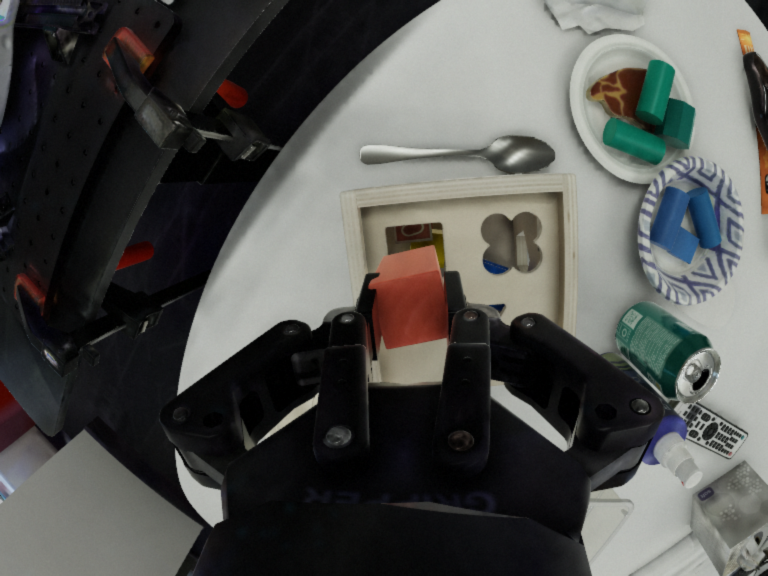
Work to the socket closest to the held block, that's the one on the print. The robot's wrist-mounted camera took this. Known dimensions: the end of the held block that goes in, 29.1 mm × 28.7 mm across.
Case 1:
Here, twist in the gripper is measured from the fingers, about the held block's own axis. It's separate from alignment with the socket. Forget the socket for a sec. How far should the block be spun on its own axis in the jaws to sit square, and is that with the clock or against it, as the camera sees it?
11 degrees with the clock
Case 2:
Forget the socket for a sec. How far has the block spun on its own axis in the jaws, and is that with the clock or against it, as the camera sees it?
11 degrees against the clock
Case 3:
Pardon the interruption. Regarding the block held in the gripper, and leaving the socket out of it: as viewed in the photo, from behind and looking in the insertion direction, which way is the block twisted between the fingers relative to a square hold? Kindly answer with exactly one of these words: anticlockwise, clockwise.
anticlockwise
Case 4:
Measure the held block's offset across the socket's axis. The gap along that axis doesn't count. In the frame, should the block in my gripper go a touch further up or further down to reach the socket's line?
up
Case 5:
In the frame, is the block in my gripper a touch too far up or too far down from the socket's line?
down
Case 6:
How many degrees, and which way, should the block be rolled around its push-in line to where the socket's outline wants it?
9° clockwise.
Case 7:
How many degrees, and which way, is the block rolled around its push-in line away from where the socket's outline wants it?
9° counterclockwise.
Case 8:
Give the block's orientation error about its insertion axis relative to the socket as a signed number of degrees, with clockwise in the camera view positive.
-9°
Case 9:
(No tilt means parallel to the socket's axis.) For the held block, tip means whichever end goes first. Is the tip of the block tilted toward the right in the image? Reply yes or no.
yes
